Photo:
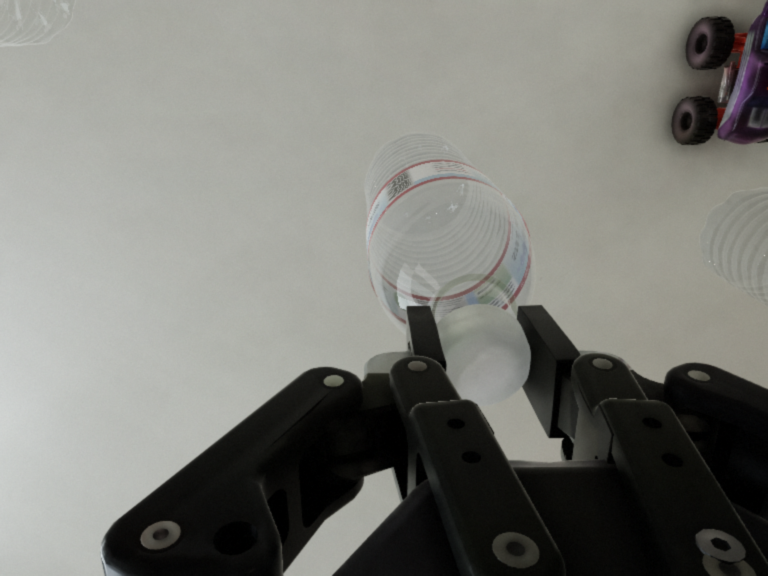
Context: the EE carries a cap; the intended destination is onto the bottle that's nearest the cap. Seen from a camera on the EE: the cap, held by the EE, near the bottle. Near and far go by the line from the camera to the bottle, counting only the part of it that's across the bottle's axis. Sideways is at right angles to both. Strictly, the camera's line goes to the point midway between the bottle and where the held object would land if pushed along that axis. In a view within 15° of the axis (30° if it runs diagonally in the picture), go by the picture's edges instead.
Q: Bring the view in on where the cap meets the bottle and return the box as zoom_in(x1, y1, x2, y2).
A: zoom_in(350, 240, 530, 420)
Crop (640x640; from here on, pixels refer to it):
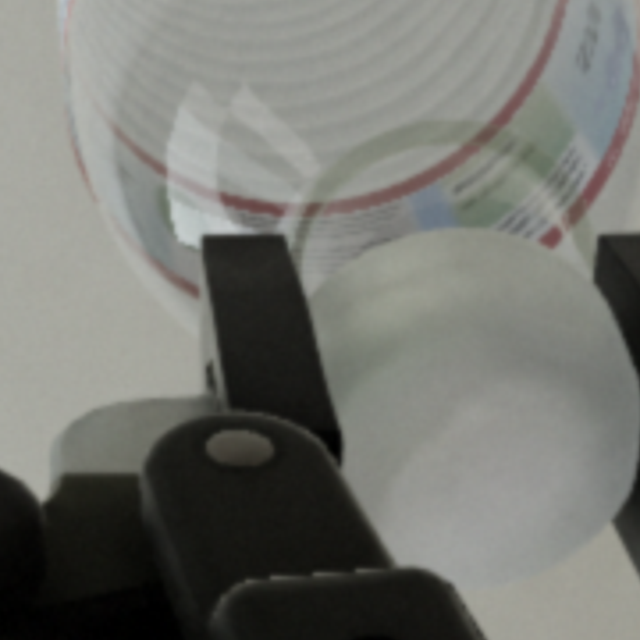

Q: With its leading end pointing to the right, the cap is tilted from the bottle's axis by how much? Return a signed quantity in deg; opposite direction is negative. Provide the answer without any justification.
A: 3

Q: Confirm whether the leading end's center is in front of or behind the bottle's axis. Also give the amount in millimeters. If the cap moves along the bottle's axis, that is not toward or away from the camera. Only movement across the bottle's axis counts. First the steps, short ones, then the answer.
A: Leading end at (446,377), bottle at (462,321)
Gap along the axis ≈ 4.5 mm
Pushed straight on, it lands at (435,351)
Its miss has a component of 17.1 px away from the viewer
Scale that way ≈ 10.5 px/mm
Offset = 17.1 / 10.5 = 1.6 mm
So: behind, 1.6 mm

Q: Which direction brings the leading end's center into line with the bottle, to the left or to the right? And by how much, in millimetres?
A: right, 3.0 mm
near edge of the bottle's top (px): (414,209)
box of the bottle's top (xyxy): [328, 197, 594, 439]
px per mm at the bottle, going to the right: 12.1
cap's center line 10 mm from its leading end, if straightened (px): (472,439)
